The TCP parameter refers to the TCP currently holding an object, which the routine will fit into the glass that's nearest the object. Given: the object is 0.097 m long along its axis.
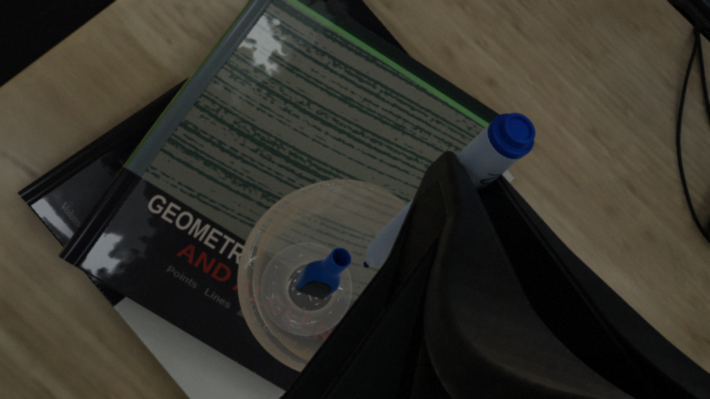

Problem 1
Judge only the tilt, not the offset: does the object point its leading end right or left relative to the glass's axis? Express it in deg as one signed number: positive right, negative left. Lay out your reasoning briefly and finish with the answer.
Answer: Leading end at x=365, y=264
50 mm back along its center line: x=425, y=212
If it were straight, that would be at x=407, y=249
The difference has a component of 20.5 px right
At about 3.5 px/mm, that's 20.5 / 3.5 = 5.9 mm
Its back end leans asin(5.9 / 50) = 7° that way, so its leading end points left
So: -7
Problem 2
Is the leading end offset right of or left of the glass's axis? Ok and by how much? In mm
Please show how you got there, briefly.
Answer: Leading end at x=365, y=264, glass at x=346, y=273
Gap along the axis ≈ 30.4 mm
Pushed straight in, it lands at x=349, y=271
Its miss has a component of 2.4 px right
Scale that way ≈ 2.42 px/mm
Offset = 2.4 / 2.42 = 1.0 mm
So: 1.0 mm right
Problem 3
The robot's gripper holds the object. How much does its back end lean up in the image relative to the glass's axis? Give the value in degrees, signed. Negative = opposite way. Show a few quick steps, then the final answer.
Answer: Leading end at x=365, y=264
50 mm back along its center line: x=425, y=212
If it were straight, that would be at x=407, y=249
The difference has a component of 38.5 px up in the image
At about 3.62 px/mm, that's 38.5 / 3.62 = 10.6 mm
Its back end leans asin(10.6 / 50) = 12° that way, so its leading end points down in the image
So: 12
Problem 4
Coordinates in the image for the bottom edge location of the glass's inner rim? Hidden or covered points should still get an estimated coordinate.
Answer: x=346, y=369
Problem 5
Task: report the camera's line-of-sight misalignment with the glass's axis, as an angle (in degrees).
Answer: 12
